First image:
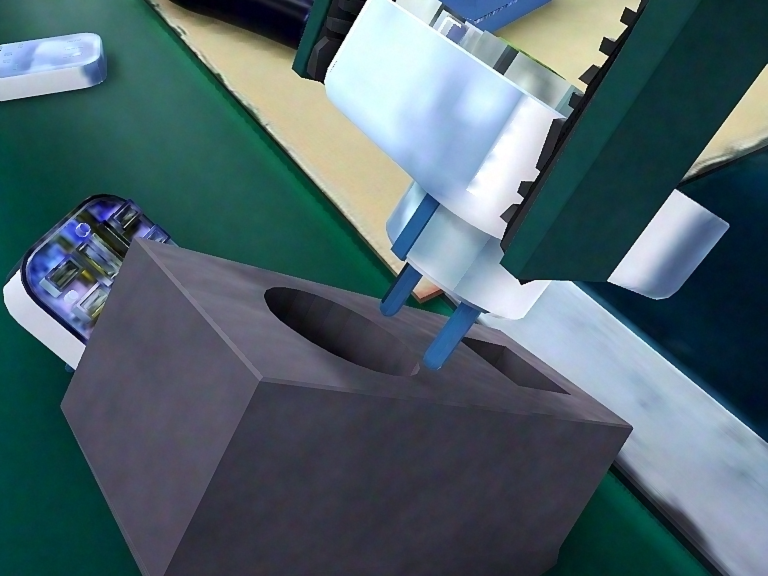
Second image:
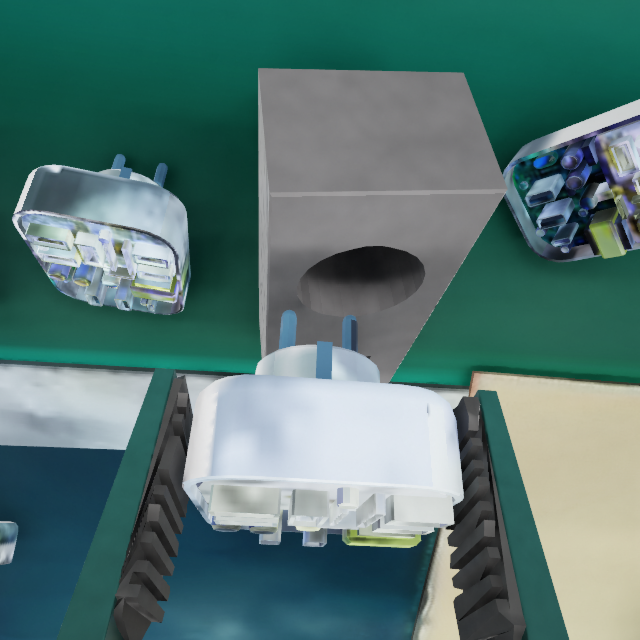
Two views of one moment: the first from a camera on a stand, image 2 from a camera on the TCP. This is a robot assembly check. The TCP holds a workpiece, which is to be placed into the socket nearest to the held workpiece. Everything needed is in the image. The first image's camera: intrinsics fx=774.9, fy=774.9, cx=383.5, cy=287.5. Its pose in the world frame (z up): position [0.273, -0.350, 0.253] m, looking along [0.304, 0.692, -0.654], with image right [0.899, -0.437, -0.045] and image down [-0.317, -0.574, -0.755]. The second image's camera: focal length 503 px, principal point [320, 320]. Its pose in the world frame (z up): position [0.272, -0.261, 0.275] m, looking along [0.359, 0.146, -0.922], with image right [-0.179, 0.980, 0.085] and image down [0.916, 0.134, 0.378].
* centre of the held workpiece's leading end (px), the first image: [405, 339]
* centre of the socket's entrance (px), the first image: [343, 329]
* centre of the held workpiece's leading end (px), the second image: [320, 313]
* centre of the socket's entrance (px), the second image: [360, 285]
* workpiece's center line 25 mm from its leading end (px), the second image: [317, 389]
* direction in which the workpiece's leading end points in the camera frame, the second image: [0.03, -0.87, 0.49]
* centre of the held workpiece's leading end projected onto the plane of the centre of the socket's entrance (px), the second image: [317, 297]
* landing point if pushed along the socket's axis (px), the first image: [393, 361]
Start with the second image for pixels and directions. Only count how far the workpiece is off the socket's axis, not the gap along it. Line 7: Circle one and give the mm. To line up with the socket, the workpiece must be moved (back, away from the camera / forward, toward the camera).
Forward, toward the camera, 3.3 mm
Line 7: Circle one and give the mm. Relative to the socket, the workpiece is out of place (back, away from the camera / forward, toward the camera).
Back, away from the camera, 3.3 mm
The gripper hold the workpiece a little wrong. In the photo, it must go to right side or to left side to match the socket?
Right side
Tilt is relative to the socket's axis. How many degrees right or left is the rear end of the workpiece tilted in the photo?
8° left.
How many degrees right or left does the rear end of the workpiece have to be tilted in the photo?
8° right.
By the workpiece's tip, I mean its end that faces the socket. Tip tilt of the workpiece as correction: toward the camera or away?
As correction, the tip should be tilted 2° toward the camera.
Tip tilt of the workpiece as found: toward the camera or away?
As found, the tip is tilted 2° away from the camera.
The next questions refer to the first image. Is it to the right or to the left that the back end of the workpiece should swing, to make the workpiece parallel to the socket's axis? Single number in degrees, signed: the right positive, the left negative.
-6
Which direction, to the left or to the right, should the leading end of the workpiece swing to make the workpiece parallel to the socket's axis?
right
